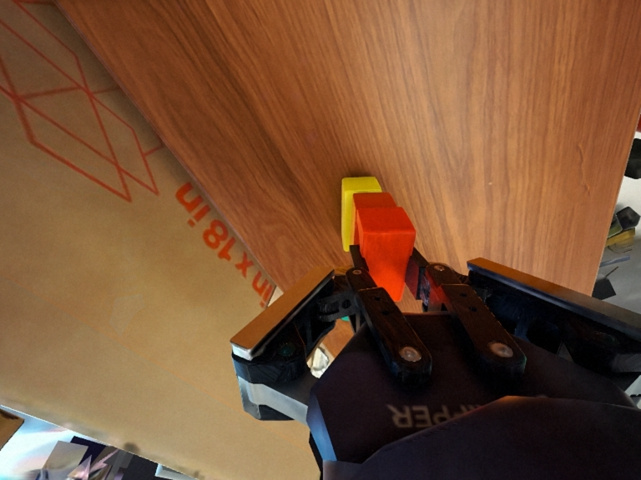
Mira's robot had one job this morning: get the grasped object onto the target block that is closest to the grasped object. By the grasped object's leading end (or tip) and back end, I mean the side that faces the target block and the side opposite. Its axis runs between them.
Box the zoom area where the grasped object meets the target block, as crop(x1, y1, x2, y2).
crop(300, 140, 460, 300)
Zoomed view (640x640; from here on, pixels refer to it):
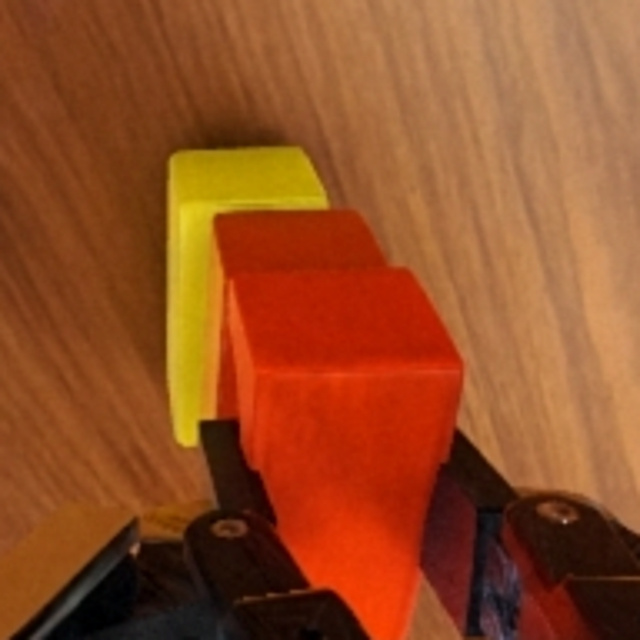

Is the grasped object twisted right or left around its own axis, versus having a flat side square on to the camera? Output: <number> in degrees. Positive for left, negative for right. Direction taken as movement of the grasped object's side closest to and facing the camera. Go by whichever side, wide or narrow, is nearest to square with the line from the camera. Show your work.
Across its leading end, its midline runs from (223, 416) to (386, 410)
Square to the camera, that would run from (226, 435) to (386, 390)
So it's rolled about 17° right
Answer: -17

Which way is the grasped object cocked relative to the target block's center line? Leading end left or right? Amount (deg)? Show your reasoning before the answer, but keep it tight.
Leading end at (304, 413)
20 mm back along its center line: (326, 487)
If it were straight, that would be at (326, 485)
The difference has a component of 0.1 px left
At about 6.28 px/mm, that's 0.1 / 6.28 = 0.0 mm
Its back end leans asin(0.0 / 20) = 0° that way
Answer: 0°

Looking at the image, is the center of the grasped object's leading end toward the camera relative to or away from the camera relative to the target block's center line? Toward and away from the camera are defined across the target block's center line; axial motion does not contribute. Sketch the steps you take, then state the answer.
Leading end at (304, 413), target block at (293, 419)
Gap along the axis ≈ 3.6 mm
Pushed straight on, it lands at (301, 402)
Its miss has a component of 14.5 px toward the camera
Scale that way ≈ 4.33 px/mm
Offset = 14.5 / 4.33 = 3.3 mm
Answer: toward

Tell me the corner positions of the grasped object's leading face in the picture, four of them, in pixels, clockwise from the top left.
(229, 271), (411, 262), (367, 530), (218, 535)

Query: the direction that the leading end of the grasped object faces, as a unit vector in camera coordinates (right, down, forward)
[0.00, -0.59, 0.81]

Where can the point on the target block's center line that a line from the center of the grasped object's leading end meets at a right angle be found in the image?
(296, 431)
